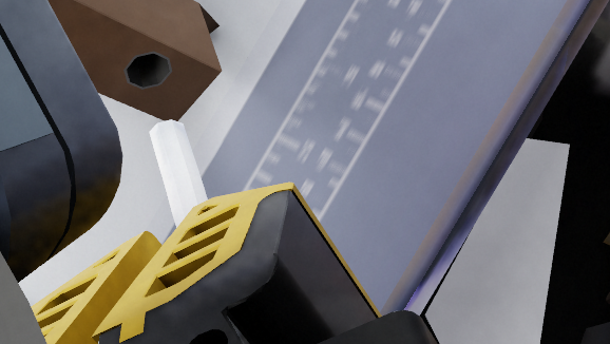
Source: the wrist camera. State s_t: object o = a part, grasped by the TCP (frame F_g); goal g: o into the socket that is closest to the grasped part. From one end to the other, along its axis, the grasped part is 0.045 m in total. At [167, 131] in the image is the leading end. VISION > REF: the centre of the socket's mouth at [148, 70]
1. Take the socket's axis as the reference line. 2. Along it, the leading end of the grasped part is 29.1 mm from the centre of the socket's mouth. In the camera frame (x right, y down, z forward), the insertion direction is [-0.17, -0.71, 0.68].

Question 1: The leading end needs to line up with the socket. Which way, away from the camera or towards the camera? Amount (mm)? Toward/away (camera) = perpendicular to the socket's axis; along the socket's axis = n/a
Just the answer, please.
away, 5.2 mm
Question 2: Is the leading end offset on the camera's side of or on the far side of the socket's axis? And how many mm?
camera's side, 5.2 mm
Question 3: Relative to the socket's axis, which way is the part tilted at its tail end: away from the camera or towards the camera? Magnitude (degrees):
away, 6°
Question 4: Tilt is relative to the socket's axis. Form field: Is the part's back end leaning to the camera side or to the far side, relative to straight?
The back end leans 6° to the far side.
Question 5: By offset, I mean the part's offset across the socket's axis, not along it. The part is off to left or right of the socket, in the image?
Right
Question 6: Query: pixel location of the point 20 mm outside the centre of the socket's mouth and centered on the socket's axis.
[160, 122]
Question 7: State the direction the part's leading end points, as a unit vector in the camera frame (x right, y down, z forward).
[-0.20, -0.78, 0.60]
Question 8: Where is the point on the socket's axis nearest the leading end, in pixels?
[166, 148]
